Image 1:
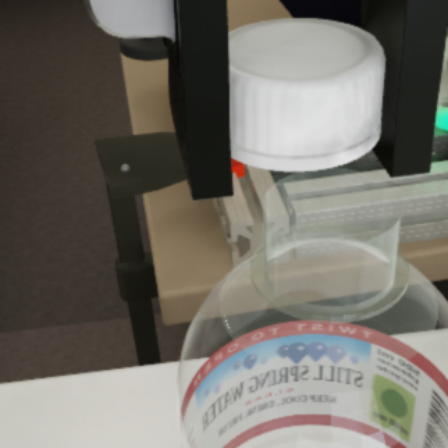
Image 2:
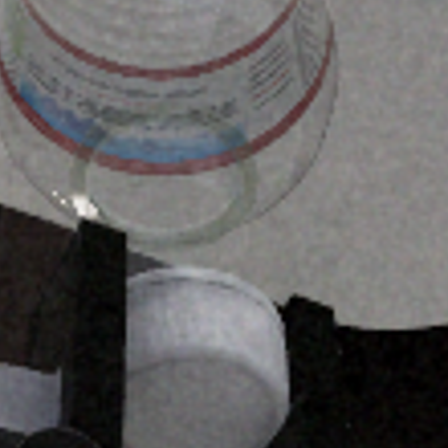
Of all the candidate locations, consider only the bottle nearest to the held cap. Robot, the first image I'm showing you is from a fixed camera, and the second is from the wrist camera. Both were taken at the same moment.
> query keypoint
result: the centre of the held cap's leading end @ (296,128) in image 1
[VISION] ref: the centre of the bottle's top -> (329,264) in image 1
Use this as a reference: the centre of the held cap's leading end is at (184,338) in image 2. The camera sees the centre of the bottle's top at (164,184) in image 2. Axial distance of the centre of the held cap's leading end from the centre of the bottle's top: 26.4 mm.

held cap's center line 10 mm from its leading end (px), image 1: (297,74)
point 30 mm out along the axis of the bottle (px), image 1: (335,120)
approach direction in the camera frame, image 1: [0.04, 0.79, 0.61]
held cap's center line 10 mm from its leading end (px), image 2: (185,390)
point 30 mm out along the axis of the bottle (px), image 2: (166,322)
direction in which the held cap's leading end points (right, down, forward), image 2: [0.04, -0.75, 0.66]
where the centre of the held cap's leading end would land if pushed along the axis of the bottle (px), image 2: (181,218)
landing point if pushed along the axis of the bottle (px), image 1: (294,251)
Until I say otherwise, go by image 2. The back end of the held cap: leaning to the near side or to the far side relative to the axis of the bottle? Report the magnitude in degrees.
near side, 1°
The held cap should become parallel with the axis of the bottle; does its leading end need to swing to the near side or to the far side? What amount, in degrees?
near side, 1°
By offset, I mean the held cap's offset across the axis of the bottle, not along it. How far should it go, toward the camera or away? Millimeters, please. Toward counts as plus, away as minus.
+7 mm
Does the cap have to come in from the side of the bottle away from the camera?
Yes
